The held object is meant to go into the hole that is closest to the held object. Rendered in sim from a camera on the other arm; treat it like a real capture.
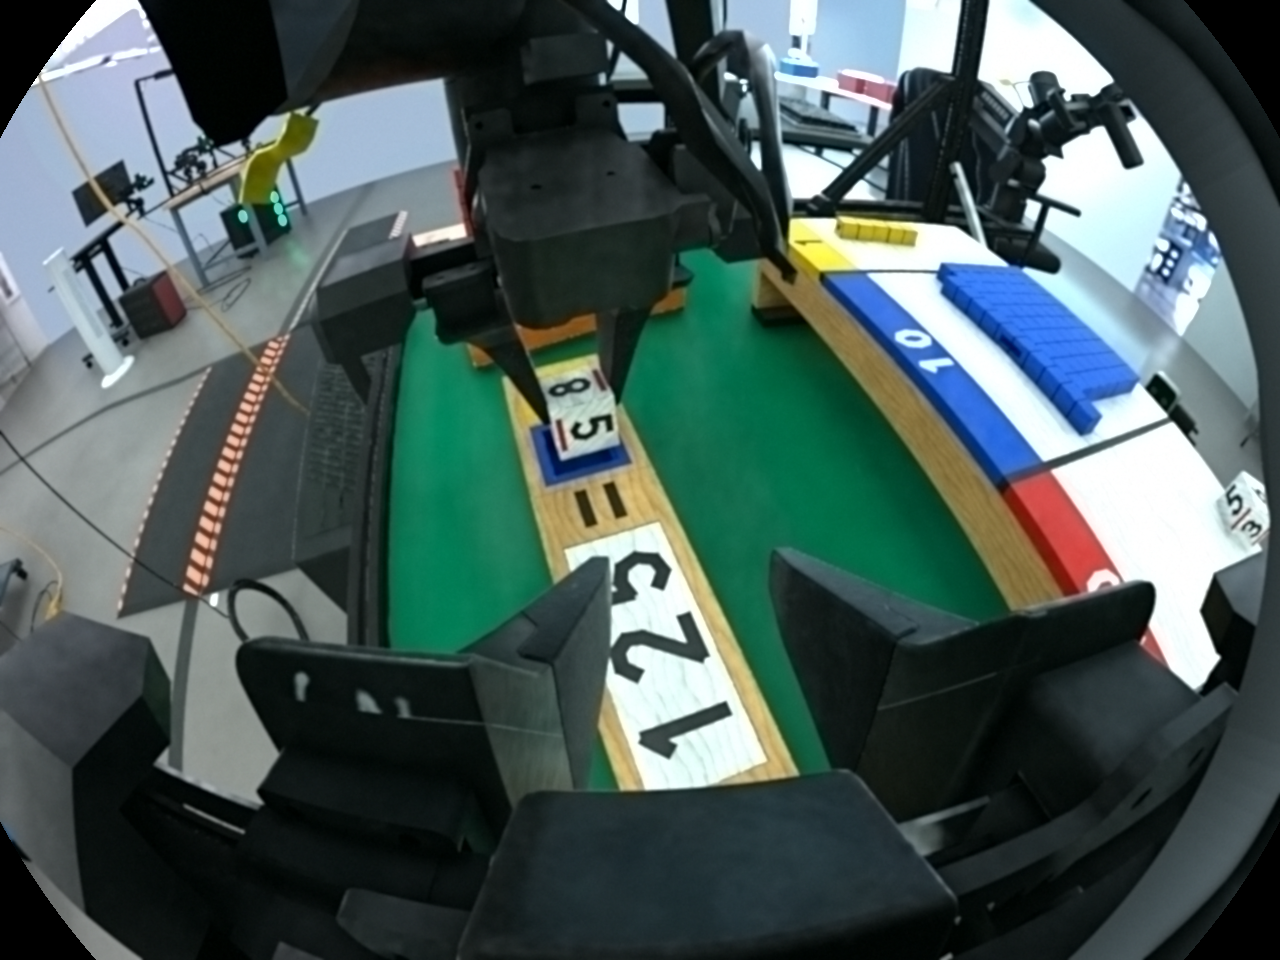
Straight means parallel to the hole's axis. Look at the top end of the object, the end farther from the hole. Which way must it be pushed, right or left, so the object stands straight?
Right
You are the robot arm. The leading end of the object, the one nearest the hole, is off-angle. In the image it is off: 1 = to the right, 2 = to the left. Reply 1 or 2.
1
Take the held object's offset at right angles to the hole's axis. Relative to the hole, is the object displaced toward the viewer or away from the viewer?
Away from the viewer
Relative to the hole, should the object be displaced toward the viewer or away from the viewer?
Toward the viewer
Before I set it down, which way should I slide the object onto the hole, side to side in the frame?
Left
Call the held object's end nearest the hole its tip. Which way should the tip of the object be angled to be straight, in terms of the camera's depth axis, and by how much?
Away from the camera, 5°
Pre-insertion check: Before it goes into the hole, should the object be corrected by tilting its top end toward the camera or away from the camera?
Its top end should be tilted 5° toward the camera.
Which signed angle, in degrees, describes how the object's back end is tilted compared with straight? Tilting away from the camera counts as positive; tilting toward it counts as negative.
+5°
